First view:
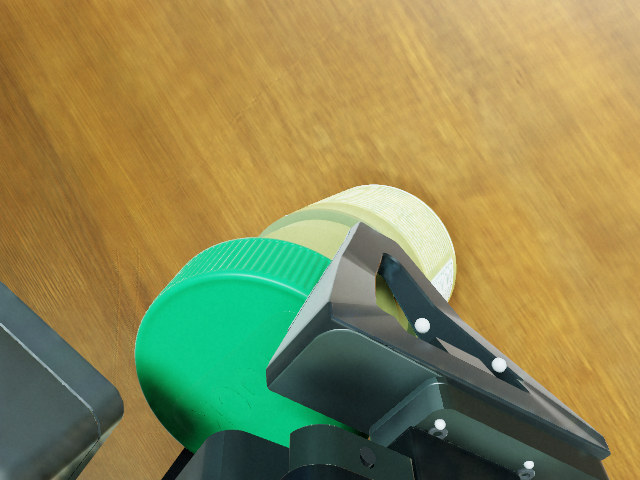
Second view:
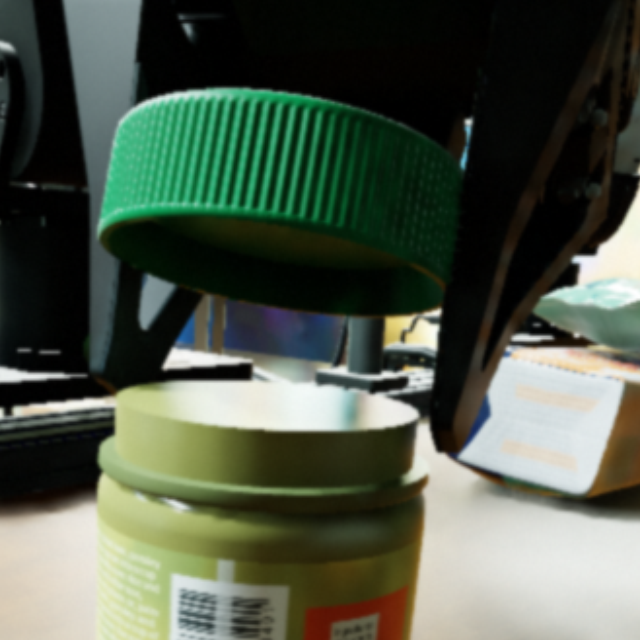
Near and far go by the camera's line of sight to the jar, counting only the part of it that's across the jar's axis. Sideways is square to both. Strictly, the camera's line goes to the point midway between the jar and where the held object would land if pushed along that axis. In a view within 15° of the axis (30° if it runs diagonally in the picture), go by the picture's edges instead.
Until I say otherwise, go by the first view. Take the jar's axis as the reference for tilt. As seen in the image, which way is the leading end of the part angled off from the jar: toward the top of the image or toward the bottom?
top

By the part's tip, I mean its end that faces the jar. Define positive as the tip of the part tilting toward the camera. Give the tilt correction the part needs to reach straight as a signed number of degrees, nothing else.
2

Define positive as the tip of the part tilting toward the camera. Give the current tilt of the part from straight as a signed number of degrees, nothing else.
-2

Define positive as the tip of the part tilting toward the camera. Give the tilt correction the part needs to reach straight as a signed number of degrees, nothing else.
2
